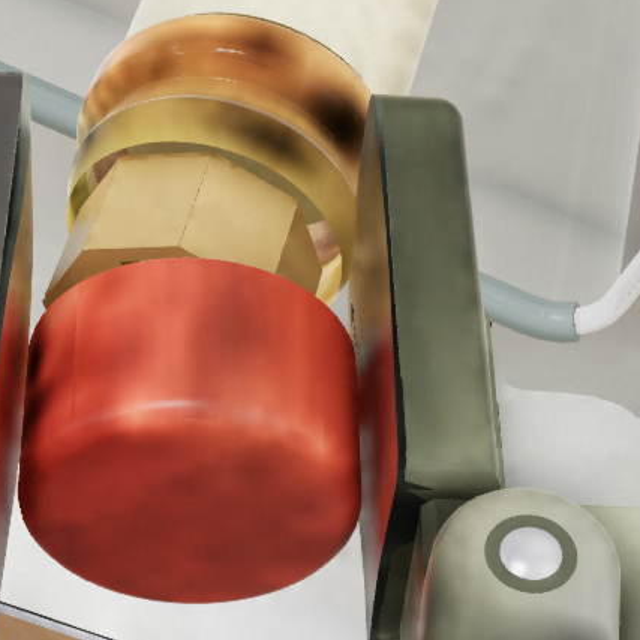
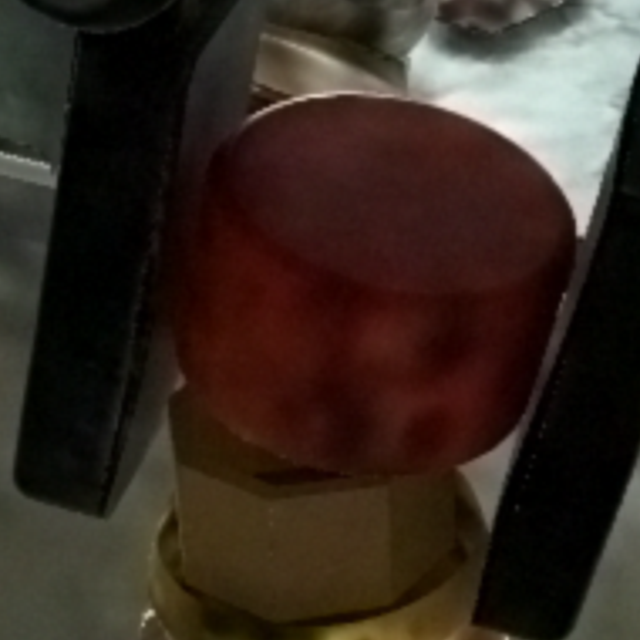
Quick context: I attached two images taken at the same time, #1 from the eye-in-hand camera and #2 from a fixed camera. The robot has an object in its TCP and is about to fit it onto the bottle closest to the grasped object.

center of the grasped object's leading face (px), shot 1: (193, 363)
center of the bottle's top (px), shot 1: (169, 333)
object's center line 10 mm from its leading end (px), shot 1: (189, 474)
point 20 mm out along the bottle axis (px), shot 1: (96, 541)
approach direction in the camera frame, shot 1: [0.17, -0.72, 0.67]
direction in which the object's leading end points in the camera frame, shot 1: [-0.04, -0.77, 0.63]
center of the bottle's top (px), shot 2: (312, 412)
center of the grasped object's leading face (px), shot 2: (356, 355)
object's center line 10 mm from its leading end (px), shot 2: (384, 237)
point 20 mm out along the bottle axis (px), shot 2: (300, 154)
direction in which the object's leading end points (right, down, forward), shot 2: [-0.29, 0.81, 0.52]
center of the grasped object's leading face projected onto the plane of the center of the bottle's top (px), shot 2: (357, 402)
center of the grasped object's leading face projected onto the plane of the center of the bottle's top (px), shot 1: (206, 326)
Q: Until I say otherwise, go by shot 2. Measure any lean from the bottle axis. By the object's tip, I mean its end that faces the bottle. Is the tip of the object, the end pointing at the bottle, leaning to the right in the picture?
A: No
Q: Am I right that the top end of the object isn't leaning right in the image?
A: No
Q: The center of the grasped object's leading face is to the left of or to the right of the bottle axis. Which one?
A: right
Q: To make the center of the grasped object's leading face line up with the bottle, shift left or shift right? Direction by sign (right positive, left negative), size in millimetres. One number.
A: -3
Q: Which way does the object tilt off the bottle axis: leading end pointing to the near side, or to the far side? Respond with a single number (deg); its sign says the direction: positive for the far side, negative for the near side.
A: 5
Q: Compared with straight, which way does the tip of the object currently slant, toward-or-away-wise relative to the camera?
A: Away from the camera
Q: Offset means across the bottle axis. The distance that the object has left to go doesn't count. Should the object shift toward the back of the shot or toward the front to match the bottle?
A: Toward the front
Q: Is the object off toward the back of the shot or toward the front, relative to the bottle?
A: Toward the back
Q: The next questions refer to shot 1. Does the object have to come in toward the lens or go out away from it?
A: out
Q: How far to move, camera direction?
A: 2 mm away from the camera.
